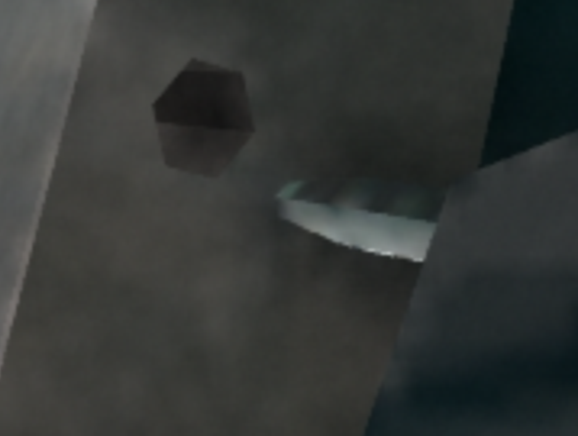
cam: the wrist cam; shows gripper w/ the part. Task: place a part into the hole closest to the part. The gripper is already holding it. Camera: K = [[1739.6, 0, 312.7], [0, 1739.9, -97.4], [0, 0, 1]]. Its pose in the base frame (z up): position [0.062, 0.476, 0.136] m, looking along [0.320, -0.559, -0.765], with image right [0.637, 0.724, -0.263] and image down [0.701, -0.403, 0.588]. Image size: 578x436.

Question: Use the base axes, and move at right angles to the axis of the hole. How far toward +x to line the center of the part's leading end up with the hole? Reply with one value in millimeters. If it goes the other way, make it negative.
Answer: -7.2
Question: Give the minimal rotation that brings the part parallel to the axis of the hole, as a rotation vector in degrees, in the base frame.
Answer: [0, 0, 0]
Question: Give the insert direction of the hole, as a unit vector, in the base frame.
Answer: [0.00, -0.87, -0.49]
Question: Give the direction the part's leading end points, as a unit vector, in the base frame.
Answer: [0.00, -0.87, -0.48]
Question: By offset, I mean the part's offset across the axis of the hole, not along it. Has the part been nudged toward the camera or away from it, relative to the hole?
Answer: Away from it
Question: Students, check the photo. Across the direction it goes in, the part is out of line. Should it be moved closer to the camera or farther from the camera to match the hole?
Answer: Closer
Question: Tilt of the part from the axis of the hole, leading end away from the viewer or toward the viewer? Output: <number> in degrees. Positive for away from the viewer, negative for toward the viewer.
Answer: 0
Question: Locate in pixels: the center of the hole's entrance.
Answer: (204, 118)
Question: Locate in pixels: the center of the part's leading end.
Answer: (291, 202)
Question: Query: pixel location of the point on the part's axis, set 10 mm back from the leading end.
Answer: (381, 216)
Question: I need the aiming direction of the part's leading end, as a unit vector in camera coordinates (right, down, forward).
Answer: [-0.51, 0.07, 0.86]
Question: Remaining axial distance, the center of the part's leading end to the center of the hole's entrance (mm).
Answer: 1.6 mm
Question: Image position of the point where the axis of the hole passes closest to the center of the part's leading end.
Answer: (216, 119)
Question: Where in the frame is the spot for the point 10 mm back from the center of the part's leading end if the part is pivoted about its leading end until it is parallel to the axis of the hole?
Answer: (381, 216)
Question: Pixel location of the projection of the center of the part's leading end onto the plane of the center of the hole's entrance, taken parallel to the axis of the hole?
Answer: (278, 199)
